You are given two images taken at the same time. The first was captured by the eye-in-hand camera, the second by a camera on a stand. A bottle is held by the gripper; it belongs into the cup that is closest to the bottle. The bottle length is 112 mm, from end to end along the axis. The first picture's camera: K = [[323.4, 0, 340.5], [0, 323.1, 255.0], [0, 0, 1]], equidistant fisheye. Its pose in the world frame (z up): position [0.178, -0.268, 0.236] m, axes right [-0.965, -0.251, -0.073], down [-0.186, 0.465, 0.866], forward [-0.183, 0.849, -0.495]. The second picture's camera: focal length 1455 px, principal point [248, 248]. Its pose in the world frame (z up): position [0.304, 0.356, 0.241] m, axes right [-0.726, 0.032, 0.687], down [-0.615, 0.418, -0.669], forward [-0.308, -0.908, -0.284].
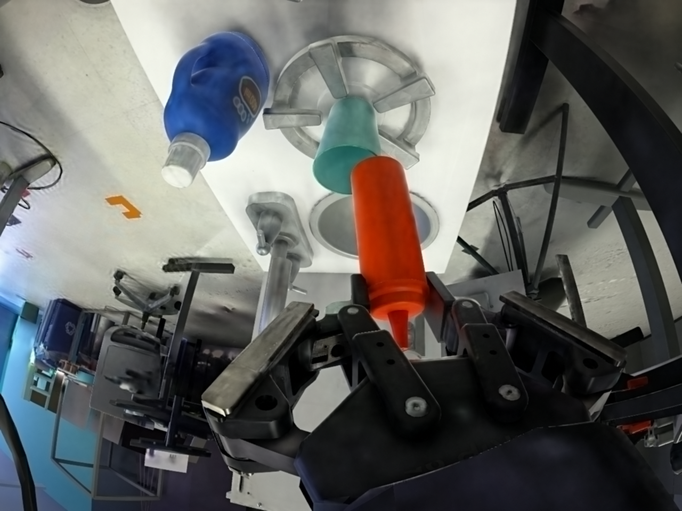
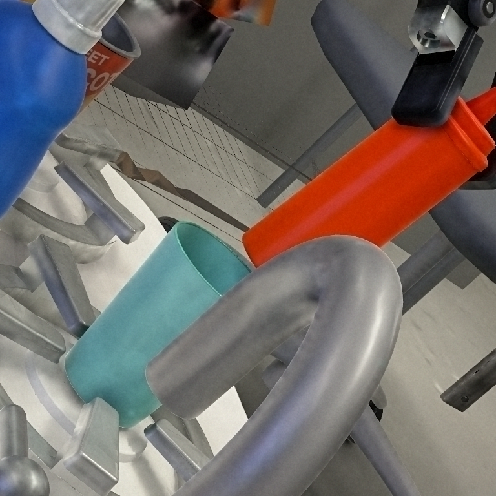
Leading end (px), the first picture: [377, 174]
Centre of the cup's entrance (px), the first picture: [348, 171]
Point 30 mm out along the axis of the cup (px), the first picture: [345, 206]
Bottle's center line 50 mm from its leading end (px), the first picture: [387, 239]
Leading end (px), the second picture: [271, 272]
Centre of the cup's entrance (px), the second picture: [224, 270]
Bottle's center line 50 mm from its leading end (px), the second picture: [378, 189]
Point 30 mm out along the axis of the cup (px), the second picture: [282, 214]
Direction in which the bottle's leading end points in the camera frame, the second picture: [-0.77, 0.60, 0.22]
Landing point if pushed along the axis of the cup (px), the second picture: [257, 285]
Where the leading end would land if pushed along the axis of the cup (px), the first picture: [377, 166]
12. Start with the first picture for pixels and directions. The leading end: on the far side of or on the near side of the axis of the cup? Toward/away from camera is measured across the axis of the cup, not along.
Near side
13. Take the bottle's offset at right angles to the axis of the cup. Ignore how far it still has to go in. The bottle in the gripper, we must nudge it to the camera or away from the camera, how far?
Away from the camera, 5.9 mm.
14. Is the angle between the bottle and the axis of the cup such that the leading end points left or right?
Left
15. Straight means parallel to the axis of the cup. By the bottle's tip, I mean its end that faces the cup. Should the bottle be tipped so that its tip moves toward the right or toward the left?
Its tip should move toward the right.
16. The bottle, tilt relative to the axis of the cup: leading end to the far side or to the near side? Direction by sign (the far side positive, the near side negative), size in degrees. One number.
-0.2
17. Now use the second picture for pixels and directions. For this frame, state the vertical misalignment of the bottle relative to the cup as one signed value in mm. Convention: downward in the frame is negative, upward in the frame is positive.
-12.3 mm
